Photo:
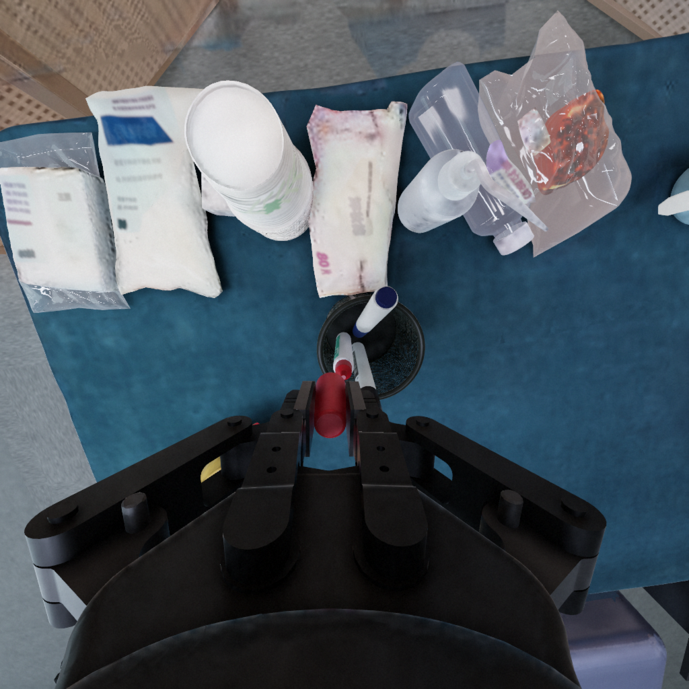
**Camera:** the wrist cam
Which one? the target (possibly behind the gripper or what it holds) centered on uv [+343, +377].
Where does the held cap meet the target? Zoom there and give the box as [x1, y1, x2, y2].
[270, 330, 370, 430]
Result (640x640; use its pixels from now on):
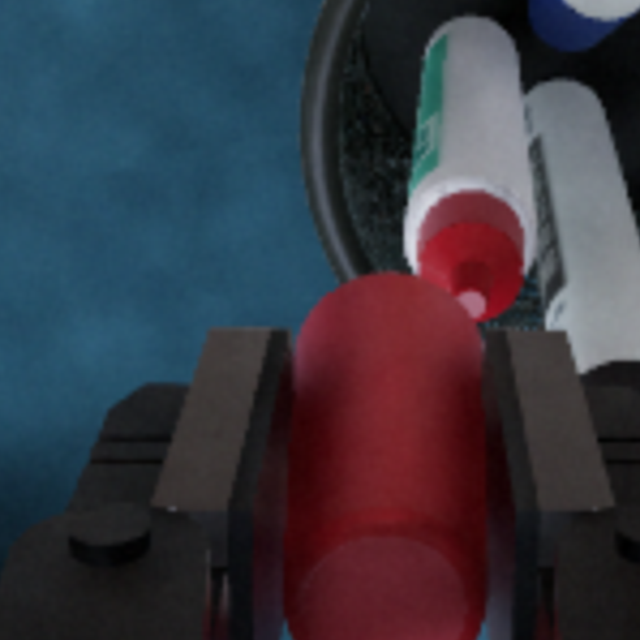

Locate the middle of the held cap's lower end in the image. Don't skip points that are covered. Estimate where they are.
(389, 361)

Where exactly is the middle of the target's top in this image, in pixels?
(471, 305)

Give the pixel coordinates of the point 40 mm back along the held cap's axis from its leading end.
(385, 582)

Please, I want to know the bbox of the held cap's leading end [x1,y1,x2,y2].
[293, 271, 485, 449]

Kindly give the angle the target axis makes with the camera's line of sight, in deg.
20 degrees

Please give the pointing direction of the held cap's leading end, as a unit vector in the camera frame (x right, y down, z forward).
[-0.04, -0.26, 0.97]

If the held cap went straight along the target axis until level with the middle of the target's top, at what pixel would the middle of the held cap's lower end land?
(391, 248)

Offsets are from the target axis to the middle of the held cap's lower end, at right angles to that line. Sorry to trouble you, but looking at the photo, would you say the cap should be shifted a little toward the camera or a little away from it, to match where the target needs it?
away

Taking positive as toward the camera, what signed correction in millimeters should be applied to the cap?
-7.0 mm

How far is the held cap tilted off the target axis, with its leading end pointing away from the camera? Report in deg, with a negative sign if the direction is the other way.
-1
